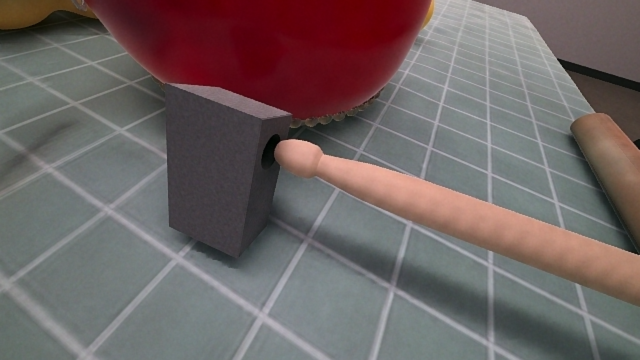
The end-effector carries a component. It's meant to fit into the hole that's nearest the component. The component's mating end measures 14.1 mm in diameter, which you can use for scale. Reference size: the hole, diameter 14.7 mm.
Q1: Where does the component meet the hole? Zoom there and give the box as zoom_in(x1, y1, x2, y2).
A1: zoom_in(210, 70, 410, 270)
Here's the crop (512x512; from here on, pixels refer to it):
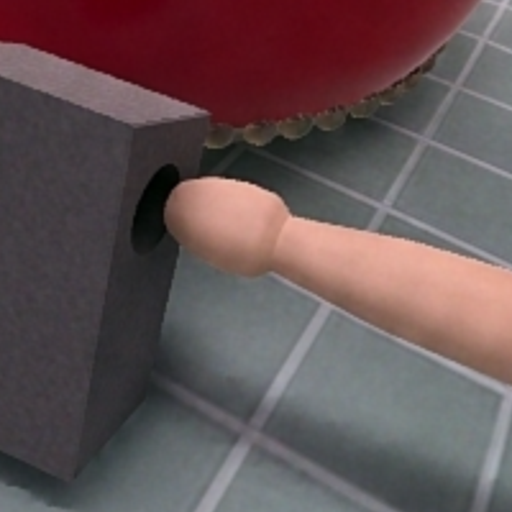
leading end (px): x=171, y=204
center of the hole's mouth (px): x=157, y=210
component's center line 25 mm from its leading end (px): x=320, y=258
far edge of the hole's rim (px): x=173, y=216
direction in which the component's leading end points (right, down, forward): [-0.93, -0.35, 0.12]
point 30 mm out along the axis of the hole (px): x=341, y=282
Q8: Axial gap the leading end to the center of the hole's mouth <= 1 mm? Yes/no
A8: yes
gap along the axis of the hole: 0.7 mm
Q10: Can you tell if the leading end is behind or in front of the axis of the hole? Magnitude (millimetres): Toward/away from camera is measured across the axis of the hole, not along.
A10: behind, 2.8 mm
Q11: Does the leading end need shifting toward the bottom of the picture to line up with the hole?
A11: yes
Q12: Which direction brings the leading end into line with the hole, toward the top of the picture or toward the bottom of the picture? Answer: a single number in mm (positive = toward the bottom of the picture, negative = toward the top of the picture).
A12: +1.7
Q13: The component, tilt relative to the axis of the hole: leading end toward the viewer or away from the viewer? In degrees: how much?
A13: 0°
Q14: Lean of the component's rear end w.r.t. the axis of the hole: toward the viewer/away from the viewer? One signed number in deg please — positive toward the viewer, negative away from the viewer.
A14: 0
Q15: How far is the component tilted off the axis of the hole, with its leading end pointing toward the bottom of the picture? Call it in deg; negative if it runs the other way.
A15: +1
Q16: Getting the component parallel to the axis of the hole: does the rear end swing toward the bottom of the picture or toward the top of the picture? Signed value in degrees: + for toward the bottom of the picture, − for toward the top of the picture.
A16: +1
